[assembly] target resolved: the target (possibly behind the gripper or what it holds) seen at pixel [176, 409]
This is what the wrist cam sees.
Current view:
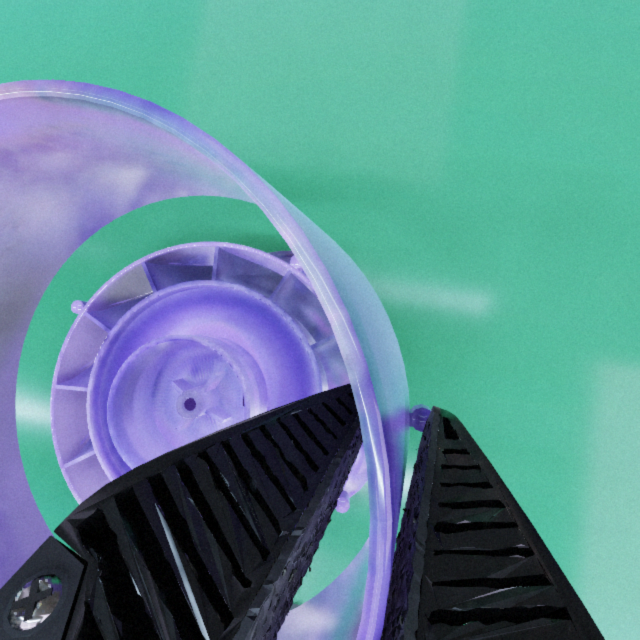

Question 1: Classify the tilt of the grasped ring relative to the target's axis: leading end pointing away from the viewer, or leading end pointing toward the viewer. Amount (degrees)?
7.4 deg toward
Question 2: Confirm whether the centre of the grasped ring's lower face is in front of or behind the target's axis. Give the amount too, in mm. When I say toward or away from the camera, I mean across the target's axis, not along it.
10.3 mm in front
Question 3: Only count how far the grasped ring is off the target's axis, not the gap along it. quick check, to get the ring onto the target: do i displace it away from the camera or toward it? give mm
away from the camera, 10.3 mm
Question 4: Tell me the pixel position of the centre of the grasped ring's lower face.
(183,405)
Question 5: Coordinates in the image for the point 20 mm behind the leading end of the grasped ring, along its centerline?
(130,423)
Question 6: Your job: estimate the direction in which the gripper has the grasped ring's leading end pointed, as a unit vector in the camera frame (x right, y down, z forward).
[0.20, 0.04, 0.98]
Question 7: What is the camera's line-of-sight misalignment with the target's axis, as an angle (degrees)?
29.2
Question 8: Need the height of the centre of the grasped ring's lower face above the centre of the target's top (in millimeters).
14.3
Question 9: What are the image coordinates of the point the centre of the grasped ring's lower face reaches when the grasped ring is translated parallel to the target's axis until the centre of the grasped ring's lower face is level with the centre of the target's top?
(204,397)
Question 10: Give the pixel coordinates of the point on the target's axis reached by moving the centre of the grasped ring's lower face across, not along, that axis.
(151,418)
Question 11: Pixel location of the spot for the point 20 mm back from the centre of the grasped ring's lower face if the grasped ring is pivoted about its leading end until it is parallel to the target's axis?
(140,420)
